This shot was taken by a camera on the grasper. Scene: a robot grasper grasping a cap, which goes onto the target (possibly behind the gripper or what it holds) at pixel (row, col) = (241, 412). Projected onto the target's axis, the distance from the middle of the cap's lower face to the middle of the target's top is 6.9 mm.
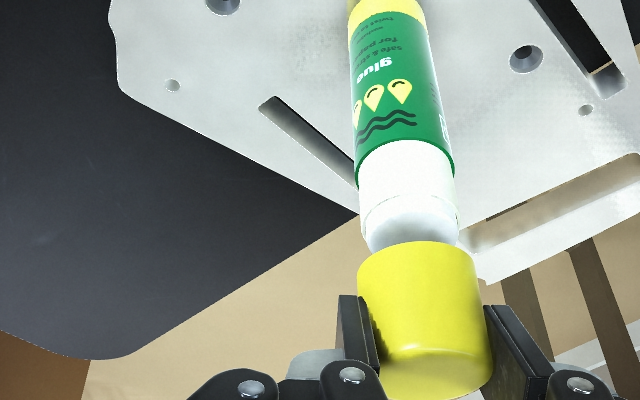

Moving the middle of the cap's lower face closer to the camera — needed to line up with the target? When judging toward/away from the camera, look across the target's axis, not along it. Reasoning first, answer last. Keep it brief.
Leading end at [415, 274], target at [412, 241]
Gap along the axis ≈ 6.9 mm
Pushed straight on, it lands at [413, 254]
Its miss has a component of 12.9 px farther from the camera
Scale that way ≈ 2.36 px/mm
Offset = 12.9 / 2.36 = 5.5 mm
=> yes

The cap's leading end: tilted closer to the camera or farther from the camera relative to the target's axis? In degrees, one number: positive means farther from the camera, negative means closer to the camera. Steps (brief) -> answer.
If it were straight, the cap would be seen about 53° from end-on
It's seen about 58° from end-on
Its rear end leans 58 - 53 = 5° farther from the camera, so its leading end points closer to the camera
=> -5
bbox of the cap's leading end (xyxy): [356, 240, 474, 303]
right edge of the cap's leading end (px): [475, 267]
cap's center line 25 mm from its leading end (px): [426, 362]
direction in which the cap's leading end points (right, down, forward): [-0.01, -0.78, 0.63]
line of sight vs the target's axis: 50 degrees
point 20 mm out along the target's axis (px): [420, 303]
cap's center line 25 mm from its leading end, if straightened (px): [425, 357]
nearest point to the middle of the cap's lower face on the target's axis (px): [415, 261]
